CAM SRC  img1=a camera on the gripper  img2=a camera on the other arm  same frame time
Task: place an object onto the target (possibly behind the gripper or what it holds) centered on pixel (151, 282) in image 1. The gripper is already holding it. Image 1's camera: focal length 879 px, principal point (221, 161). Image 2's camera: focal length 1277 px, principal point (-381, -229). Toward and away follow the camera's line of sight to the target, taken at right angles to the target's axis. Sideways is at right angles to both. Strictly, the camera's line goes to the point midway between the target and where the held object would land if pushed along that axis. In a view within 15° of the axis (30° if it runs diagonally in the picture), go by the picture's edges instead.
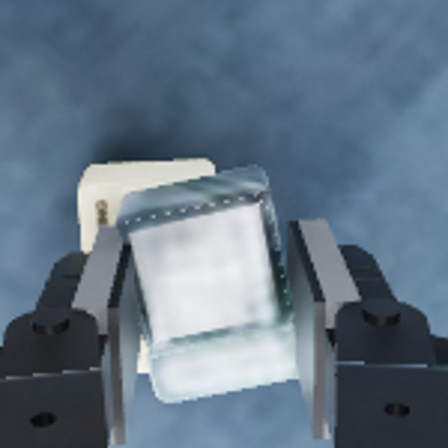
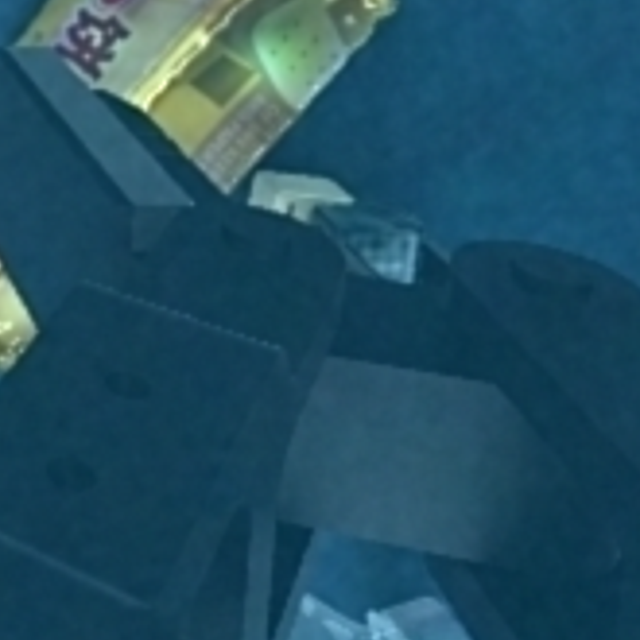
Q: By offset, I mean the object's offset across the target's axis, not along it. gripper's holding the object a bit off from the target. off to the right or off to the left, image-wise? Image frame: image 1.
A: to the right
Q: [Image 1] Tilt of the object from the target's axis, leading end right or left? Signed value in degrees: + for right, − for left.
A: 1
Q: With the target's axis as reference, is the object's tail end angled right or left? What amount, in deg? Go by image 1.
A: Left, 1°
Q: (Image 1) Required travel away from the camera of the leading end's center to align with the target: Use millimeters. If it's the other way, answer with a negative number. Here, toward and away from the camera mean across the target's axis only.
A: 4.8
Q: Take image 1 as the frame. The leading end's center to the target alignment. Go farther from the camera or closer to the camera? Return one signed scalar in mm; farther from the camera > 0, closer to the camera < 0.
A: 4.8
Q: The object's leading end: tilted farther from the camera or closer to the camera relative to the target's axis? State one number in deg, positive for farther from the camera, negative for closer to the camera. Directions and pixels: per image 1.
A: 0
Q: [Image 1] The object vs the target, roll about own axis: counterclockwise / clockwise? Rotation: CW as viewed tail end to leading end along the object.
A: Counterclockwise
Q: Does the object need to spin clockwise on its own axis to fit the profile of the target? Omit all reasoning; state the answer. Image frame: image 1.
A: Yes
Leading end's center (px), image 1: (211, 264)
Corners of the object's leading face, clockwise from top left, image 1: (118, 191), (264, 161), (300, 334), (162, 362)
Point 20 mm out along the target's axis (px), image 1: (147, 329)
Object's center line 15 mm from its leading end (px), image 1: (212, 298)
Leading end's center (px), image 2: (349, 252)
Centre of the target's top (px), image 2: (305, 255)
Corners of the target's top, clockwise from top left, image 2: (280, 193), (359, 202), (330, 316), (253, 307)
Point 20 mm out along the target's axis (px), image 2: (342, 292)
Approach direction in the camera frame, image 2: [-0.02, -0.17, 0.98]
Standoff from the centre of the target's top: 2.7 mm
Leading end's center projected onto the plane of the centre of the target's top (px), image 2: (344, 247)
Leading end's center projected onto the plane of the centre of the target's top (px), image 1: (211, 259)
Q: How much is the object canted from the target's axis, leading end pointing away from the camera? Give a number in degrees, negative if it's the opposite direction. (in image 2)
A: 1
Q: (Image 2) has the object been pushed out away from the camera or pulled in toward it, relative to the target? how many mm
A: pushed out away from the camera, 7.0 mm
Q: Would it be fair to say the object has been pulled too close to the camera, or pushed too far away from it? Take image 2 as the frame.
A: pushed
